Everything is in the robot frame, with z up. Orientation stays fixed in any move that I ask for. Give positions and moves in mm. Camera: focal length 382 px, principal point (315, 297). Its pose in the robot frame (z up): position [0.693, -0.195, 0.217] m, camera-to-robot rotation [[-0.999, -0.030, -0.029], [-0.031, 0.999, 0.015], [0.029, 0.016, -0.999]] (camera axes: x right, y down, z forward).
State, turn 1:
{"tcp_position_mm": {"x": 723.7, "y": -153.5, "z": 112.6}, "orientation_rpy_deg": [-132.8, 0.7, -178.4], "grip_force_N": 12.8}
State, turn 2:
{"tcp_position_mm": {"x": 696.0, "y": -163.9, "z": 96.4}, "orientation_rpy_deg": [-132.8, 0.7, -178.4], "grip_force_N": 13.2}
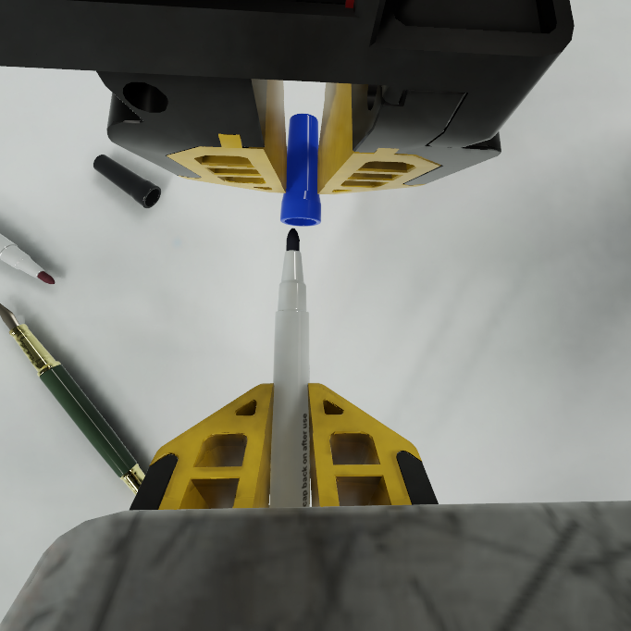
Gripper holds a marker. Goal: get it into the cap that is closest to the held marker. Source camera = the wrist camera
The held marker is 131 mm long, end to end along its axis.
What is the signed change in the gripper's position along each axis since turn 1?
{"x": -27.7, "y": -10.4, "z": -16.2}

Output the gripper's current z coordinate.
96.4 mm
